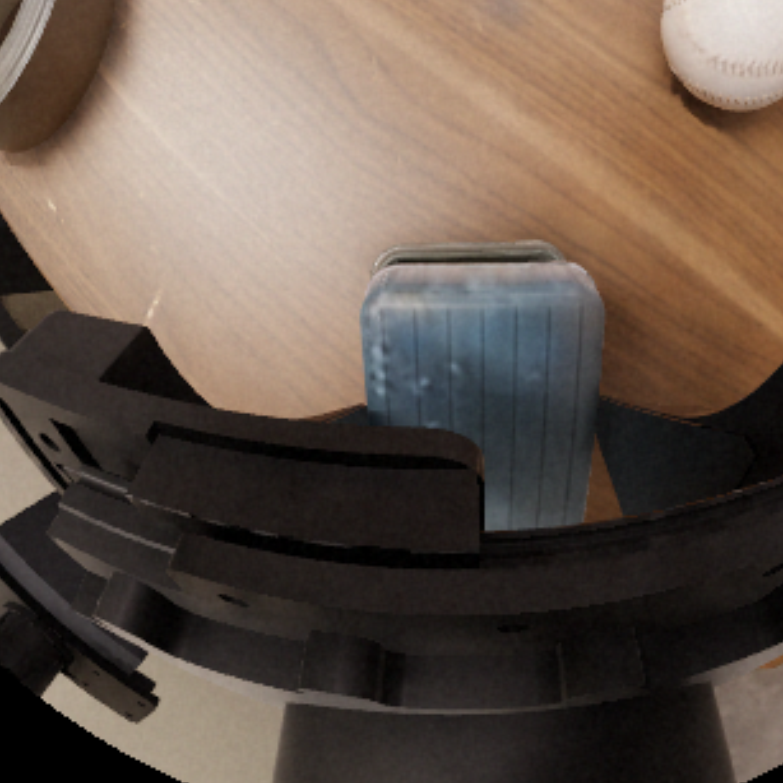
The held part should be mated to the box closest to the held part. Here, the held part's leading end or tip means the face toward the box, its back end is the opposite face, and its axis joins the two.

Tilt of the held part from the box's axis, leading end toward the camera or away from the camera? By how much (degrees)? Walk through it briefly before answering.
If it were straight, the held part would be seen about 23° from end-on
It's seen about 32° from end-on
Its back end leans 32 - 23 = 9° away from the camera, so its leading end points toward the camera
So: 9° toward
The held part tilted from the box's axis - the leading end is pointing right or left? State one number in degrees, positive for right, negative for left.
8
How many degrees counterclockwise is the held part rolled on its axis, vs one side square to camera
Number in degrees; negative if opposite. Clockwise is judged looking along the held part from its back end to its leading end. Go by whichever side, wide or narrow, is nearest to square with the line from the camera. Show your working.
Across its leading end, its midline runs from (374, 416) to (587, 411)
Square to the camera, that would run from (375, 419) to (588, 408)
So it's rolled about 2° clockwise
So: -2
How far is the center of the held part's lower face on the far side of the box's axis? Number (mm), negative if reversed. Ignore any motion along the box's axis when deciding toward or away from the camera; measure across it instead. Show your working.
Leading end at (481, 418), box at (475, 395)
Gap along the axis ≈ 14.3 mm
Pushed straight on, it lands at (477, 405)
Its miss has a component of 9.8 px away from the camera
Scale that way ≈ 2.31 px/mm
Offset = 9.8 / 2.31 = 4.2 mm
So: 4.2
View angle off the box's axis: 20°
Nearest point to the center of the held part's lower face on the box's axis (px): (479, 407)
